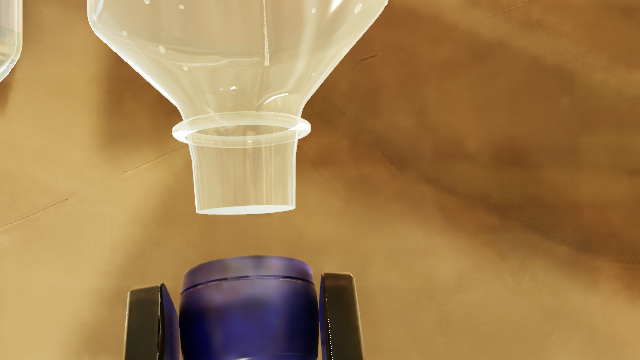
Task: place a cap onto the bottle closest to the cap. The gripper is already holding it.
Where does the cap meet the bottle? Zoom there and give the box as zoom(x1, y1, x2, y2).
zoom(110, 90, 380, 360)
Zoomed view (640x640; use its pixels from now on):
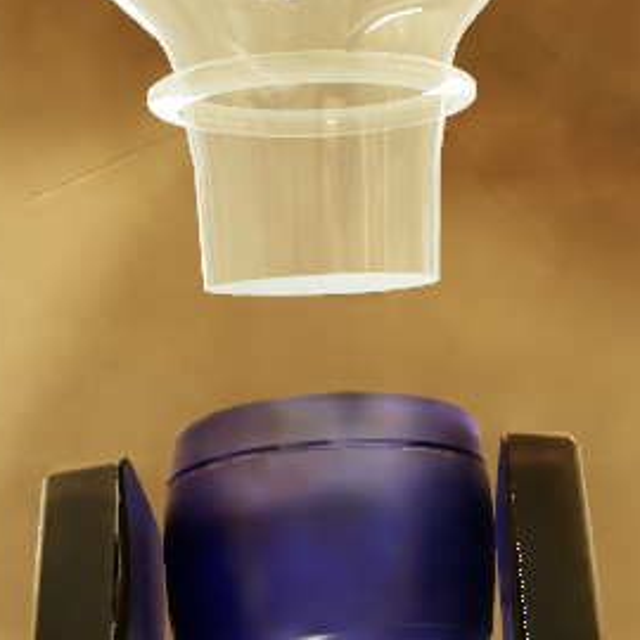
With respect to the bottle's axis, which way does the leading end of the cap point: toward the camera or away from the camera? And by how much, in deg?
Away, 16°
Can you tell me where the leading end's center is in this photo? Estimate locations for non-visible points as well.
[327, 433]
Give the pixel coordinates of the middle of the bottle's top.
[323, 285]
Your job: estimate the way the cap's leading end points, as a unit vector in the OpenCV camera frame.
[-0.09, -0.92, 0.39]
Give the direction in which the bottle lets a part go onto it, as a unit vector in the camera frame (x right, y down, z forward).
[-0.06, -0.99, 0.12]
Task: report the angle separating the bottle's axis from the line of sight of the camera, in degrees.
85°
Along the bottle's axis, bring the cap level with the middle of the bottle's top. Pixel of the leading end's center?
[320, 287]
